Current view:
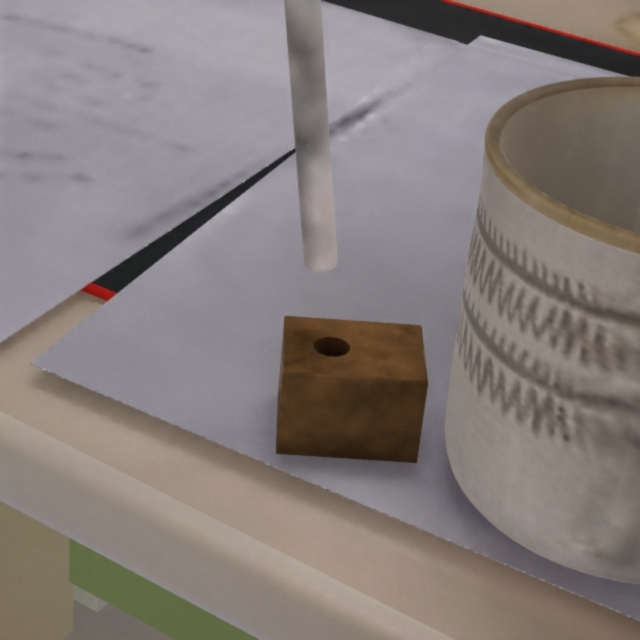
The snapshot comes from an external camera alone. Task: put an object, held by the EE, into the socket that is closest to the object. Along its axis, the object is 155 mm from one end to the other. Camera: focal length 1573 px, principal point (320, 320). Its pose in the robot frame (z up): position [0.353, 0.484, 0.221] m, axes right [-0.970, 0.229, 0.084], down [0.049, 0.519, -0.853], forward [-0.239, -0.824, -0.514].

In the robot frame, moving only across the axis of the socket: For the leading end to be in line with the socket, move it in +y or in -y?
+y

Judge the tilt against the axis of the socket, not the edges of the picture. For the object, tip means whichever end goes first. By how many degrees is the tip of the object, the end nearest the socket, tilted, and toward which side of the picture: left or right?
9° to the right

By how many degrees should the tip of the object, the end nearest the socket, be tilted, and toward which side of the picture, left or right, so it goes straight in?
9° to the left

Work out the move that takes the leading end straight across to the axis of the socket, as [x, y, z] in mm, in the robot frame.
[-1.9, 8.7, 0.0]

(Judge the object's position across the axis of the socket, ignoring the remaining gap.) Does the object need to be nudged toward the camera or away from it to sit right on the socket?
Toward it

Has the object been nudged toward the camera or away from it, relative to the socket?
Away from it

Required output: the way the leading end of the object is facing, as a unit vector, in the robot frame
[-0.13, 0.08, -0.99]

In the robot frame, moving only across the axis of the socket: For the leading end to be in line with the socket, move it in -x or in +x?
-x

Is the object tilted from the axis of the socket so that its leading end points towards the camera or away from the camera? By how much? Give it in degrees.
Towards, 2°

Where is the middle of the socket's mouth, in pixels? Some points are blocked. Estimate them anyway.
(331, 346)

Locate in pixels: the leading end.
(321, 266)

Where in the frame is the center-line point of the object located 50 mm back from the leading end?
(306, 60)

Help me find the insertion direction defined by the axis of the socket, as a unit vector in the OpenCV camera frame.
[-0.08, 0.85, 0.51]

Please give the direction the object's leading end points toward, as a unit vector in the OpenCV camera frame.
[0.06, 0.88, 0.47]

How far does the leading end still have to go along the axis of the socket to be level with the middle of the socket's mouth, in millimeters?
16.5 mm

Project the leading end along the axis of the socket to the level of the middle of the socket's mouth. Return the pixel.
(315, 327)
